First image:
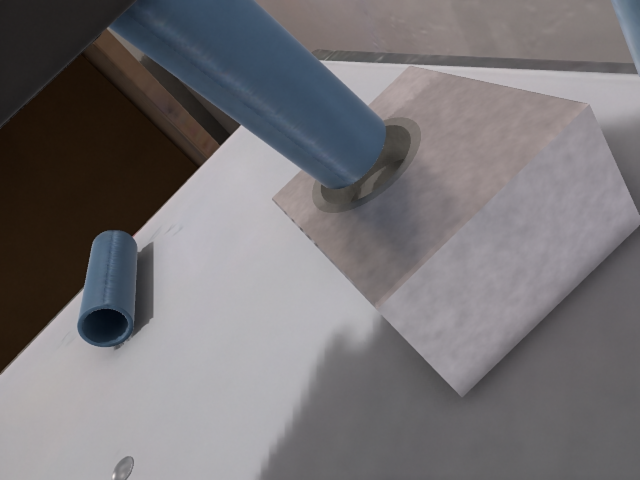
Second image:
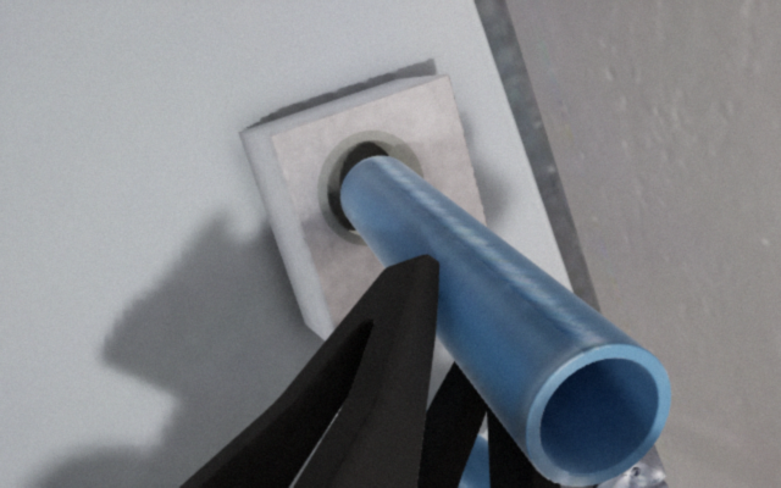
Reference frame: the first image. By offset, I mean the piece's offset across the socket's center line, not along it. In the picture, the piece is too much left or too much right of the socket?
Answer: Too much left

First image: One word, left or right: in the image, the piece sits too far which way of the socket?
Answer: left

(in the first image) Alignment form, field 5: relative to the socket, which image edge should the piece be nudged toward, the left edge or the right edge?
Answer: Right edge

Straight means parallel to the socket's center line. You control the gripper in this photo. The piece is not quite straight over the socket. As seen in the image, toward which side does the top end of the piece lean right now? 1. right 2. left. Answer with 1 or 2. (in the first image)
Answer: 2

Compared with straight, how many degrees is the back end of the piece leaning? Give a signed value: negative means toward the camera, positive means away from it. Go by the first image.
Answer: -8°

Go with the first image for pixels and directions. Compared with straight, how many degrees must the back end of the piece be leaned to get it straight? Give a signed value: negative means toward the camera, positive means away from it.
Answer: +8°

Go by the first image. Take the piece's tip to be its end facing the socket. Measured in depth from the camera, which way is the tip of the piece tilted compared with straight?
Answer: Away from the camera

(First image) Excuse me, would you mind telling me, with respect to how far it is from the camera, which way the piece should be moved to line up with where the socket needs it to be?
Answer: Farther from the camera

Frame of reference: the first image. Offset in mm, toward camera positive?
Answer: 1 mm

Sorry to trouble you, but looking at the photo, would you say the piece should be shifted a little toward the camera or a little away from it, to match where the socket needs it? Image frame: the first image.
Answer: away
